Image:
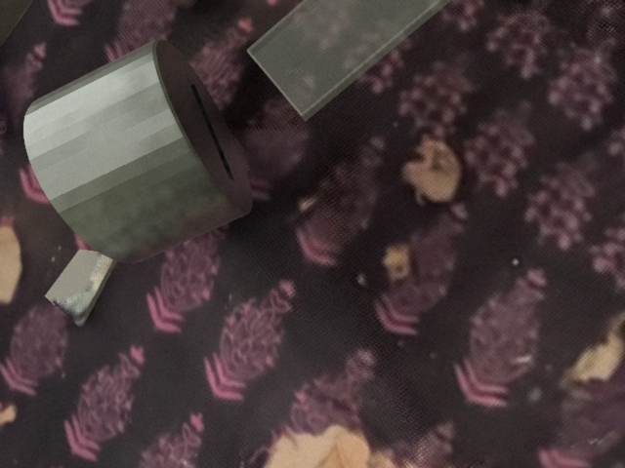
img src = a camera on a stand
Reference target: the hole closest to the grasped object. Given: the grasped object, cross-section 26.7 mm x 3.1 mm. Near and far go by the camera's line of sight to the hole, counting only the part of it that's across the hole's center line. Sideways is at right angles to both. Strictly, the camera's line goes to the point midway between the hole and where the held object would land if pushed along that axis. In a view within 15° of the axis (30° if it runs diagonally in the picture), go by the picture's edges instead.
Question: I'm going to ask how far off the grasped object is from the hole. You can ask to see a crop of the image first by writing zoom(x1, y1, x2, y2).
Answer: zoom(90, 0, 450, 360)
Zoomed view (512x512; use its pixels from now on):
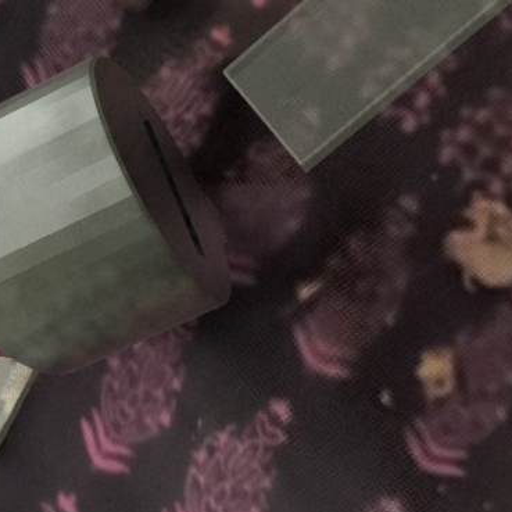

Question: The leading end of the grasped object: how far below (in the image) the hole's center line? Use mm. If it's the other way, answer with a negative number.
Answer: -3

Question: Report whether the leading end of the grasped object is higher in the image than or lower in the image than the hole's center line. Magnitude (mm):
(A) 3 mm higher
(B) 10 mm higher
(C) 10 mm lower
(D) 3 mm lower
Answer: A

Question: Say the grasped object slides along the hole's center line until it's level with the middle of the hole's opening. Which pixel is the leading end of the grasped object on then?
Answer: [165, 167]

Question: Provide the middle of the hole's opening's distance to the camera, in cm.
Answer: 11.3 cm

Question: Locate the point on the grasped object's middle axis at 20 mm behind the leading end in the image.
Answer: [350, 45]

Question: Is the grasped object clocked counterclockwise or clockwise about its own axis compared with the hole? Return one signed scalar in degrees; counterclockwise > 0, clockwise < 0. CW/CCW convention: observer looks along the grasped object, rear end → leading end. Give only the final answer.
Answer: -17

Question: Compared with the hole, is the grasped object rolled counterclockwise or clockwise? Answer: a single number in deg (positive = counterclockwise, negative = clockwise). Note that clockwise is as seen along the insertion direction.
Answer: -17

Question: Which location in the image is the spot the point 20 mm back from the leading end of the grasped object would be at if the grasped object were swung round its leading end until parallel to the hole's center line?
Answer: [366, 71]

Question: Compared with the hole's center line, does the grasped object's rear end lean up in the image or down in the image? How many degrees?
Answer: 14° up

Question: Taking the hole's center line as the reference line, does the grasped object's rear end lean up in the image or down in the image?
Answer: Up

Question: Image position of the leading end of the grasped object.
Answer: [262, 120]

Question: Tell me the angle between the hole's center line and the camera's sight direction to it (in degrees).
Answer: 78

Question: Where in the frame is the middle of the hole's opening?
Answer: [172, 184]

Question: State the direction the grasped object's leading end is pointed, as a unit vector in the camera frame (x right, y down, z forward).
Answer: [-0.78, 0.62, 0.10]

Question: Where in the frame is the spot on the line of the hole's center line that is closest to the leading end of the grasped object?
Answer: [270, 138]
